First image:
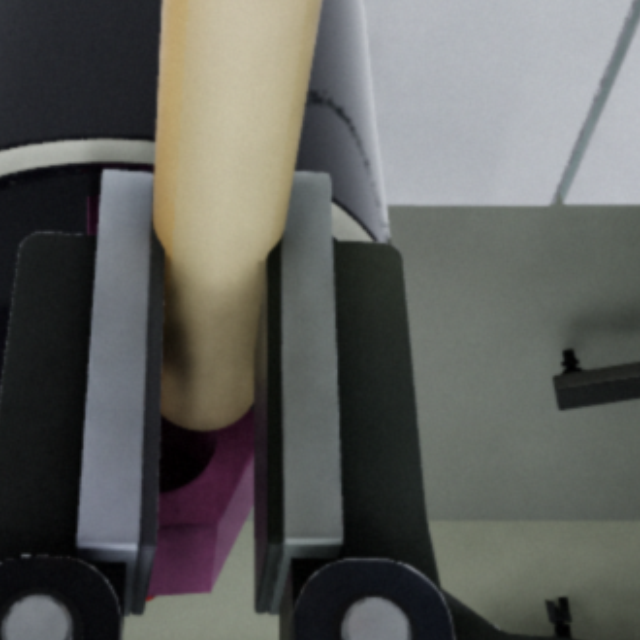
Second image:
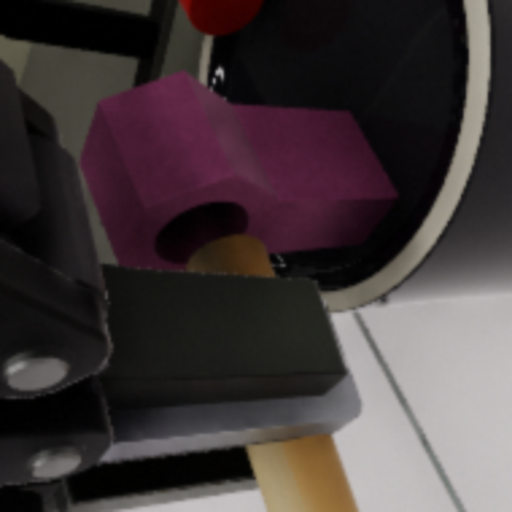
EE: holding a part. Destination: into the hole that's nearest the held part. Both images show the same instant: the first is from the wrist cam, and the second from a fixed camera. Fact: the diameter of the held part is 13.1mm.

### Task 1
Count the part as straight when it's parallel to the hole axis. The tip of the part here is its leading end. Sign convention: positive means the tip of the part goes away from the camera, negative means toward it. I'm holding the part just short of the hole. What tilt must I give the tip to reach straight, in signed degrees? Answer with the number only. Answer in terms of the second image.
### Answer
-3
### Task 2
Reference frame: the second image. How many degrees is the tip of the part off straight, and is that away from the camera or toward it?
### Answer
3°, away from the camera
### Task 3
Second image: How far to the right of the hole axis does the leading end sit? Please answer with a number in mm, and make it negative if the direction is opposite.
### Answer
1.6
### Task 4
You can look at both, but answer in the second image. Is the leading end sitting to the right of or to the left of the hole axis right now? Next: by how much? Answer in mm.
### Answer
1.6 mm right
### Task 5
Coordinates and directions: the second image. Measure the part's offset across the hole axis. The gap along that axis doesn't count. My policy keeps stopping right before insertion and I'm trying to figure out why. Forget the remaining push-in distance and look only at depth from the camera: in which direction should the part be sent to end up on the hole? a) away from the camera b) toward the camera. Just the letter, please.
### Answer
b
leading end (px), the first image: x=202, y=378
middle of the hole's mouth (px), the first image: x=151, y=432
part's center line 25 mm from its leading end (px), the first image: x=213, y=266
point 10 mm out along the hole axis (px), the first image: x=152, y=387
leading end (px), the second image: x=226, y=260
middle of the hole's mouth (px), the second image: x=202, y=233
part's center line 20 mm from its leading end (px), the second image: x=264, y=368
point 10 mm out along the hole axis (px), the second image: x=226, y=288
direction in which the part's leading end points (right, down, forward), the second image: [-0.33, -0.84, 0.42]
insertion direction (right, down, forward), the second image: [-0.41, -0.83, 0.37]
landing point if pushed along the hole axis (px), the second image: x=223, y=255
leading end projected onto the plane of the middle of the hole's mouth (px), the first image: x=201, y=383
